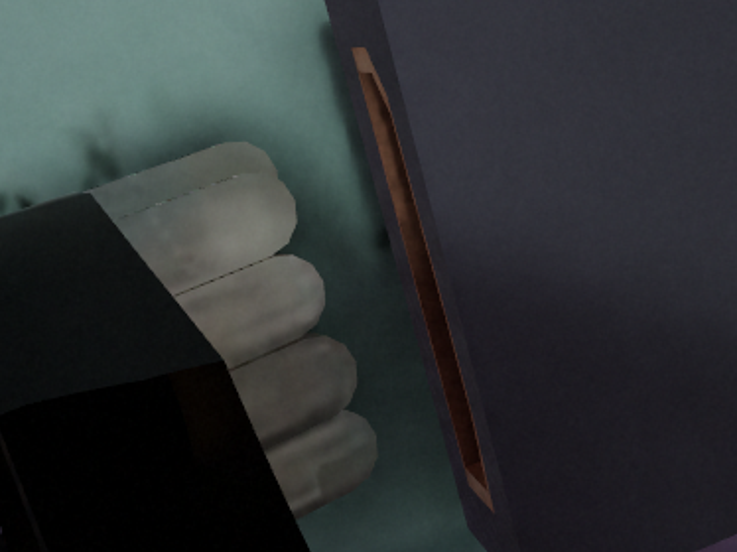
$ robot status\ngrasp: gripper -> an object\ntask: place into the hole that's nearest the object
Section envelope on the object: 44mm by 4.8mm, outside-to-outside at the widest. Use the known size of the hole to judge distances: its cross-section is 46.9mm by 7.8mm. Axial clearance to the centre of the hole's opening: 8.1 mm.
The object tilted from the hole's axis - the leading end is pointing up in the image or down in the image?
up
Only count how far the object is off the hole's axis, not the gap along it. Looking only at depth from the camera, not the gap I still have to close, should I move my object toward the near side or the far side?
Toward the near side.
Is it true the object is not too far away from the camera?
No
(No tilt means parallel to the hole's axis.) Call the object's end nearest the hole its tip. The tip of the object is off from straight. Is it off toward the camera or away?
away
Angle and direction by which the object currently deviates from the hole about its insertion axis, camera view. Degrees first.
7° counterclockwise
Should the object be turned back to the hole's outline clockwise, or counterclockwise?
clockwise
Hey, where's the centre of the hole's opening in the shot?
(426, 287)
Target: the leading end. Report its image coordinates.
(328, 303)
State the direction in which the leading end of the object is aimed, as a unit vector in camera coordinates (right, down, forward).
[0.87, -0.34, 0.36]
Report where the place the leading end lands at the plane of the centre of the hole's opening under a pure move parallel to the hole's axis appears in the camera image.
(390, 282)
